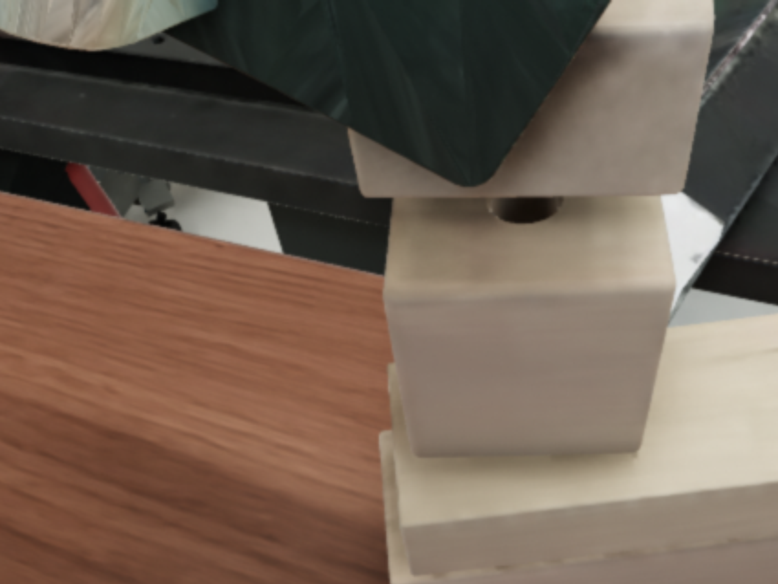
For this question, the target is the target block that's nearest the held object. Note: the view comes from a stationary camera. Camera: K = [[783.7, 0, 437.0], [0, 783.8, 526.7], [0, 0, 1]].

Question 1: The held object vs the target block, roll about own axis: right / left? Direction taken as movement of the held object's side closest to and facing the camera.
left
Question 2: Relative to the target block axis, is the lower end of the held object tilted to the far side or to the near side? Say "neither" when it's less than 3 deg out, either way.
neither
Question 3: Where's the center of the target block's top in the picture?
(524,198)
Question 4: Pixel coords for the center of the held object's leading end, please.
(527,104)
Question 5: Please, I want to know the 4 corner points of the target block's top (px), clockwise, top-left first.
(397,129), (650,113), (681,284), (379,297)
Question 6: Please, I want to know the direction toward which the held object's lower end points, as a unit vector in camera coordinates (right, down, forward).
[0.09, 0.51, 0.85]
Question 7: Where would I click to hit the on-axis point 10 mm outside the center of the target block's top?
(525,112)
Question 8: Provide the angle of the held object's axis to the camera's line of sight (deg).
59
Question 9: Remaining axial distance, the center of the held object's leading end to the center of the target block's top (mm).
11.1 mm
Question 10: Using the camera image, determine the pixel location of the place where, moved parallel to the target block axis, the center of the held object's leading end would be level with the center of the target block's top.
(526,201)
